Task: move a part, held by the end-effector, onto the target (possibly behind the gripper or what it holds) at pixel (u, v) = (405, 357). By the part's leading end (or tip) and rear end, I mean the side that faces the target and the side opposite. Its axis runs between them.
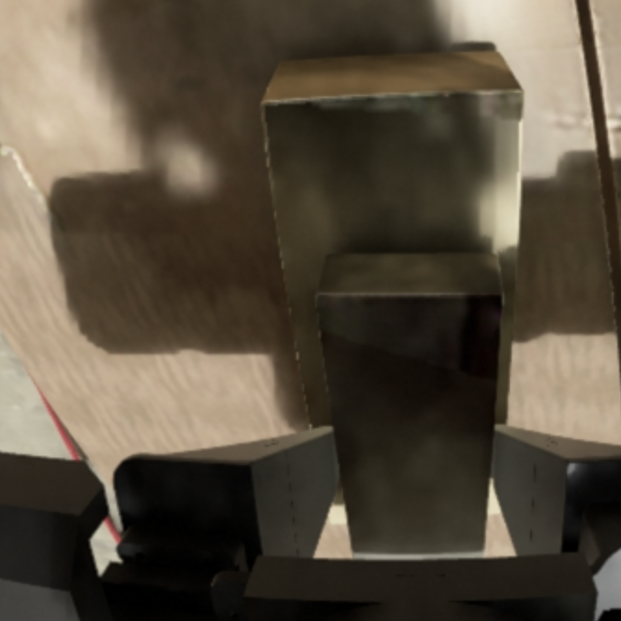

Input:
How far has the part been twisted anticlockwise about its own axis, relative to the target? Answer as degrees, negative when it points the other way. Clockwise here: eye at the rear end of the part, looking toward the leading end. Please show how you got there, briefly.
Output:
Across its leading end, its midline runs from (342, 414) to (488, 414)
Matched to the target, that would run from (342, 414) to (488, 413)
So it's rolled about 1° clockwise
Answer: -1
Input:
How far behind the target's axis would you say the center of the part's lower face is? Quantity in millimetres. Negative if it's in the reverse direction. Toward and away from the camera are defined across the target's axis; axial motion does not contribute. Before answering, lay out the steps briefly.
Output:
Leading end at (415, 414), target at (405, 357)
Gap along the axis ≈ 3.8 mm
Pushed straight on, it lands at (414, 405)
Its miss has a component of 48.3 px away from the viewer
Scale that way ≈ 2.61 px/mm
Offset = 48.3 / 2.61 = 18.5 mm
Answer: 18.5
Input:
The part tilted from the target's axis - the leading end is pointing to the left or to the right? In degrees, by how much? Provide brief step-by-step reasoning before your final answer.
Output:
Leading end at (415, 414)
10 mm back along its center line: (414, 440)
If it were straight, that would be at (417, 439)
The difference has a component of 2.7 px to the left
At about 3.63 px/mm, that's 2.7 / 3.63 = 0.7 mm
Its rear end leans asin(0.7 / 10) = 4° that way, so its leading end points to the right
Answer: Right, 4°
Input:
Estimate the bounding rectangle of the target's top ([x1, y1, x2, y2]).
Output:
[257, 87, 527, 525]
